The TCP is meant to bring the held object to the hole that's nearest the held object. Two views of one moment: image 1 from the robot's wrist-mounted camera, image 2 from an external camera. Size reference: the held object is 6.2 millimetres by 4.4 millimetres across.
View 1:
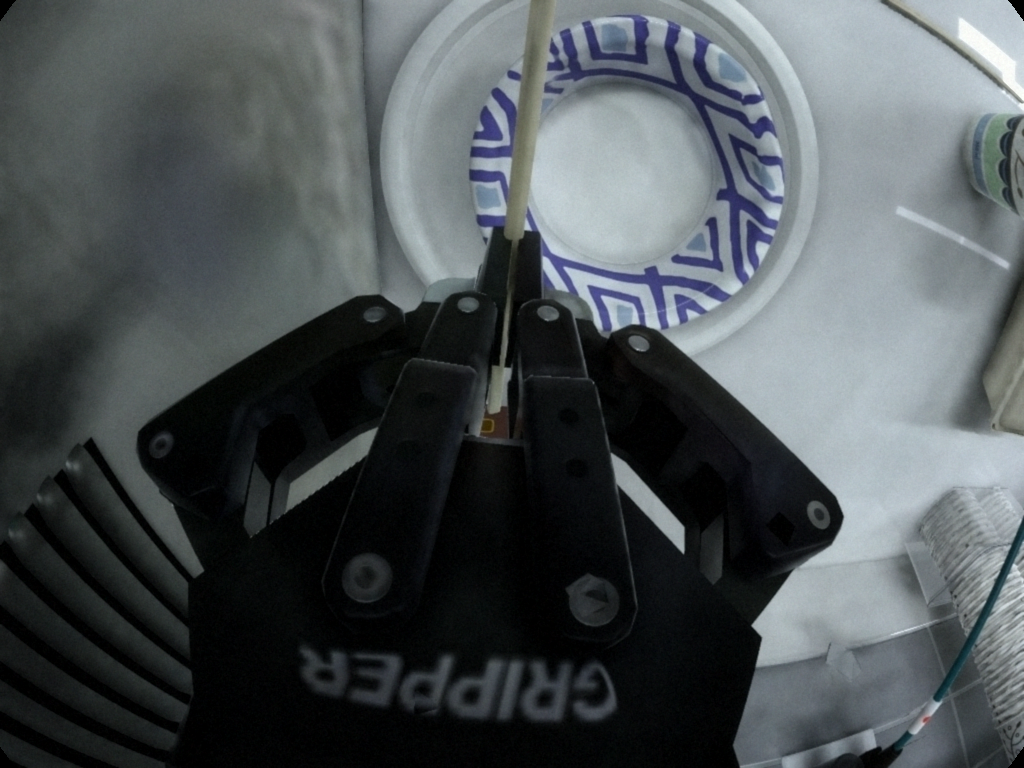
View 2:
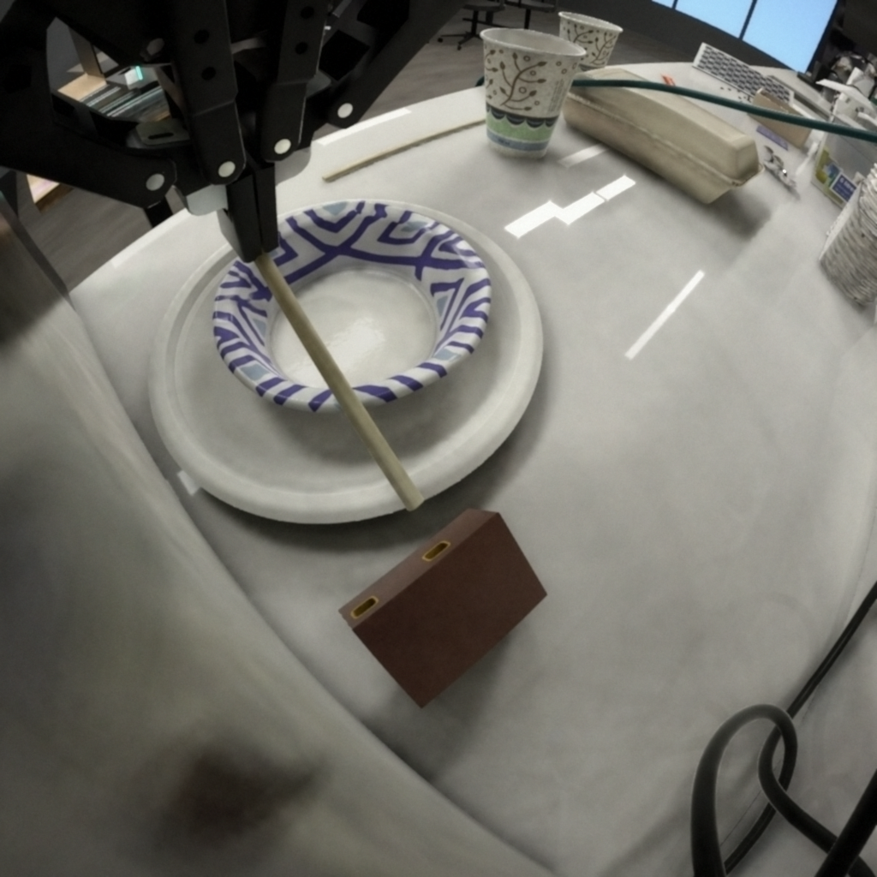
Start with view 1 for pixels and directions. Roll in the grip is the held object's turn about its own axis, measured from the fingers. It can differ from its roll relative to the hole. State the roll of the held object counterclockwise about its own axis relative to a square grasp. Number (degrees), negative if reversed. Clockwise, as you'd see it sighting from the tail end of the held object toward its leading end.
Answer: 21.3

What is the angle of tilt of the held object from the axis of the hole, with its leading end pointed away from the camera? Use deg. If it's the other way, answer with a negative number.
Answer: -0.5

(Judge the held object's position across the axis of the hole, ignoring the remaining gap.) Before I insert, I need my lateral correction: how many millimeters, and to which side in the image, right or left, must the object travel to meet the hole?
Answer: 3.6 mm, left

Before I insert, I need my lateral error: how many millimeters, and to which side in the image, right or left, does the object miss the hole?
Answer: 3.6 mm, right

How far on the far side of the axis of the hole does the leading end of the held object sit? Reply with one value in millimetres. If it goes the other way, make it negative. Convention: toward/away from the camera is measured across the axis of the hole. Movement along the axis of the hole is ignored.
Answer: 3.3

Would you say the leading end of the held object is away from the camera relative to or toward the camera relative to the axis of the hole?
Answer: Away

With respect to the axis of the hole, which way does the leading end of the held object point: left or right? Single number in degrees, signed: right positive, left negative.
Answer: 0.6

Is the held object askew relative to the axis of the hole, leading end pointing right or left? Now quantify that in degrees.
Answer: Right, 0.6 degrees

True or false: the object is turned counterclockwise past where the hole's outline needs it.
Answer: True

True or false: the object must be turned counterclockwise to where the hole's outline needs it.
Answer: False
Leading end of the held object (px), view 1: (493, 409)
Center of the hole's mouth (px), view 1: (484, 425)
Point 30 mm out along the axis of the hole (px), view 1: (486, 403)
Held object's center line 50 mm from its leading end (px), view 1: (498, 361)
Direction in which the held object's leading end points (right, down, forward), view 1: [-0.08, 0.45, 0.89]
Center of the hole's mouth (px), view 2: (436, 550)
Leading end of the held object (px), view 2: (416, 505)
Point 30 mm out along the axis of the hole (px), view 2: (387, 476)
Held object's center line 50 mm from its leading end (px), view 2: (333, 377)
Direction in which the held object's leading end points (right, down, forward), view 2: [0.52, 0.84, 0.16]
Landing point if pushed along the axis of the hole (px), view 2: (440, 542)
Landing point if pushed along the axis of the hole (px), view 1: (492, 420)

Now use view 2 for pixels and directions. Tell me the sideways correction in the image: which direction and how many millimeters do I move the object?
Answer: Left, 2.8 mm

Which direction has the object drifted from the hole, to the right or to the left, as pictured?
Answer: It has drifted to the right.

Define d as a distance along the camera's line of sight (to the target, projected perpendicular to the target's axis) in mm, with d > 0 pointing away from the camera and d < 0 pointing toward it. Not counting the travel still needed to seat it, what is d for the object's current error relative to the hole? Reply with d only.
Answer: 4.0

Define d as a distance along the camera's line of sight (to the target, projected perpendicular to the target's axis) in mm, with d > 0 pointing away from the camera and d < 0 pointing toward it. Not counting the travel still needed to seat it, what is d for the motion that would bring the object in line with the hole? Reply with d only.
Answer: -4.0
